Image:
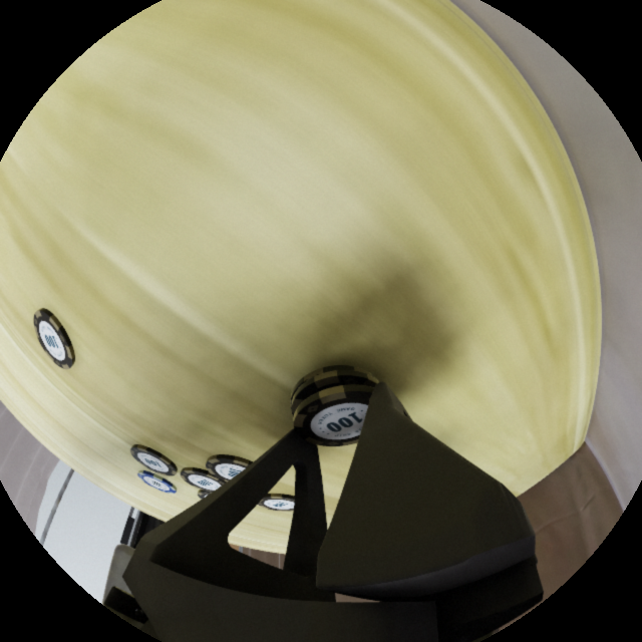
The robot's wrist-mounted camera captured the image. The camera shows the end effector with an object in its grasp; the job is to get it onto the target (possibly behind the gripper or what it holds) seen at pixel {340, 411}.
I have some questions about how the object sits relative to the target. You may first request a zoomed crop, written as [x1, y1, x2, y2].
[270, 310, 450, 490]
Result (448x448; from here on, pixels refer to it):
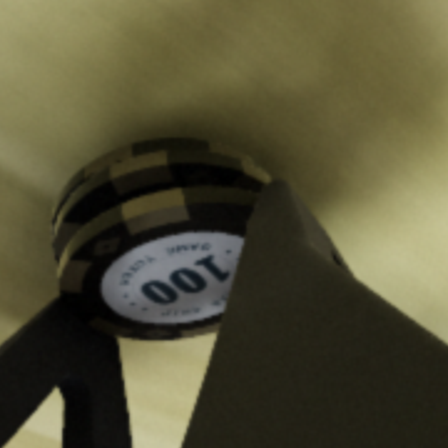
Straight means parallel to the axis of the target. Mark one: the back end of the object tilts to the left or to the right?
right
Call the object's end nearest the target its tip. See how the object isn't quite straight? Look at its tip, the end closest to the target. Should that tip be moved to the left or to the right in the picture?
Right
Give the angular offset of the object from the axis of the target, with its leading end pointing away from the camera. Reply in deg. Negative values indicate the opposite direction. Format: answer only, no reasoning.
-5
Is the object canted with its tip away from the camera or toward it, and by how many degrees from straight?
Tip toward the camera, 5°
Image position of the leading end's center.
[181, 266]
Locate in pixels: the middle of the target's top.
[174, 252]
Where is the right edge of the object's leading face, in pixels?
[299, 243]
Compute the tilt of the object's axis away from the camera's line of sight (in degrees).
56
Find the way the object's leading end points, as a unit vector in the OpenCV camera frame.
[-0.09, -0.54, 0.83]
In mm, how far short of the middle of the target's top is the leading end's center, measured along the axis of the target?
3.0 mm
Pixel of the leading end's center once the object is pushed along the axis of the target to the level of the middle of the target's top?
[179, 253]
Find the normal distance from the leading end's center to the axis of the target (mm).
1.0
